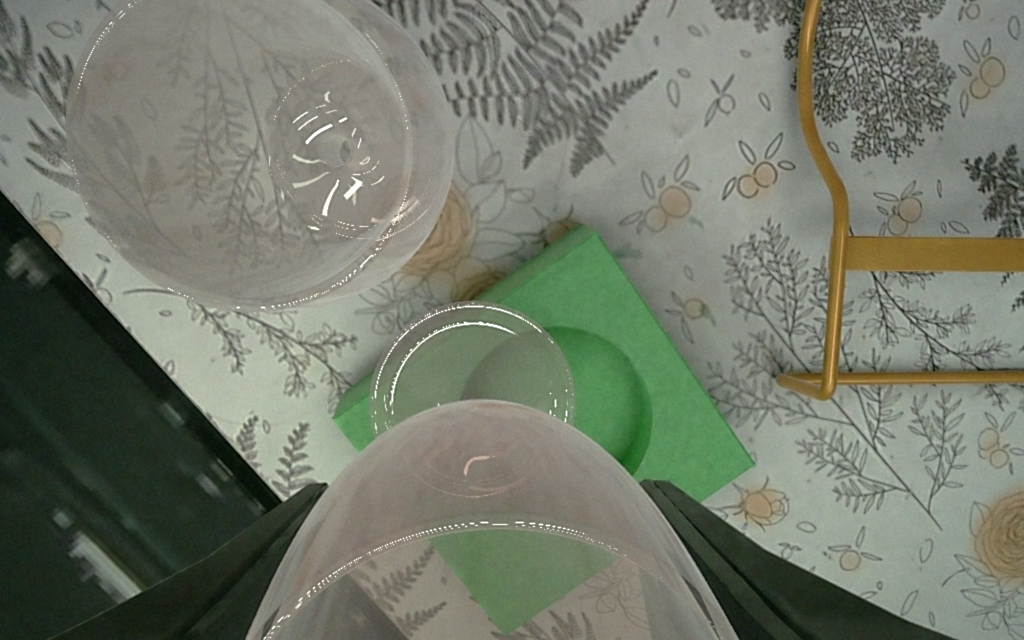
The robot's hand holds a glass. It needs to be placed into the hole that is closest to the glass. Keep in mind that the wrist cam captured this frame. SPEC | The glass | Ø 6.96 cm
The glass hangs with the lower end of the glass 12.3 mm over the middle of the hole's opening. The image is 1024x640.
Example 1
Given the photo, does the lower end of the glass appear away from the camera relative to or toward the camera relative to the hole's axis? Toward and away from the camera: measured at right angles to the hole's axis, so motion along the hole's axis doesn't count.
Toward

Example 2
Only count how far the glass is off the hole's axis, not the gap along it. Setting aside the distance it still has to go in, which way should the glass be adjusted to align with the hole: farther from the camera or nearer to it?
Farther

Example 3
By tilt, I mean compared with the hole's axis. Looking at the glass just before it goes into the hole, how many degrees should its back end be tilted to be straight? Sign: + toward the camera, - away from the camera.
-7°

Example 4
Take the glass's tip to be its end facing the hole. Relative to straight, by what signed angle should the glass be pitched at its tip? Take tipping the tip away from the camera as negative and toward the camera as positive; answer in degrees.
+7°
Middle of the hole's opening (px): (555, 423)
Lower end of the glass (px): (473, 403)
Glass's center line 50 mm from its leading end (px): (474, 433)
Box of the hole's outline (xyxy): [456, 327, 652, 515]
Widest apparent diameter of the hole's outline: 198 px
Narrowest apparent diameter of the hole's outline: 187 px
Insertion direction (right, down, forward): [-0.07, -0.18, 0.98]
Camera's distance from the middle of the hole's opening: 30.4 cm
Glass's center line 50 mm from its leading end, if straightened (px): (477, 453)
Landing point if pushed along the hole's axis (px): (472, 393)
